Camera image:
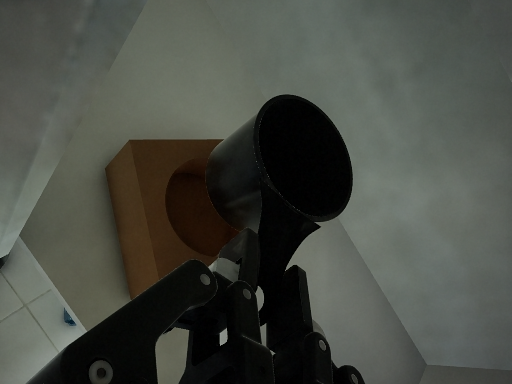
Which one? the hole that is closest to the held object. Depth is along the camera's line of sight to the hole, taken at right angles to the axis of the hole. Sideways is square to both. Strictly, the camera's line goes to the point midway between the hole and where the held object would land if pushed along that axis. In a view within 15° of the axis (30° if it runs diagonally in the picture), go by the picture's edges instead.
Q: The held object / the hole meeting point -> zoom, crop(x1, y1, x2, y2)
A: crop(140, 110, 370, 340)
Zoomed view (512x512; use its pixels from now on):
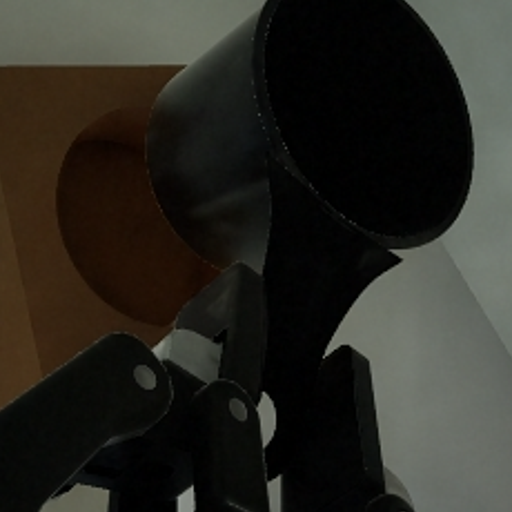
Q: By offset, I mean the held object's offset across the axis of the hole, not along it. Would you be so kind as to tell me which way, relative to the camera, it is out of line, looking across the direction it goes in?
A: Away from the camera
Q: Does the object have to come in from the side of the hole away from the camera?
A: Yes
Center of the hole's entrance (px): (163, 212)
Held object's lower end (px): (240, 169)
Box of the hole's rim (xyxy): [56, 106, 254, 326]
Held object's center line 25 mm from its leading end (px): (289, 144)
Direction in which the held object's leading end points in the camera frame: [-0.59, 0.28, 0.75]
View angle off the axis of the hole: 34°
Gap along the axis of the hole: 25.4 mm
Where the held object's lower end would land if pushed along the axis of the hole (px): (196, 192)
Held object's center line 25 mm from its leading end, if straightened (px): (289, 144)
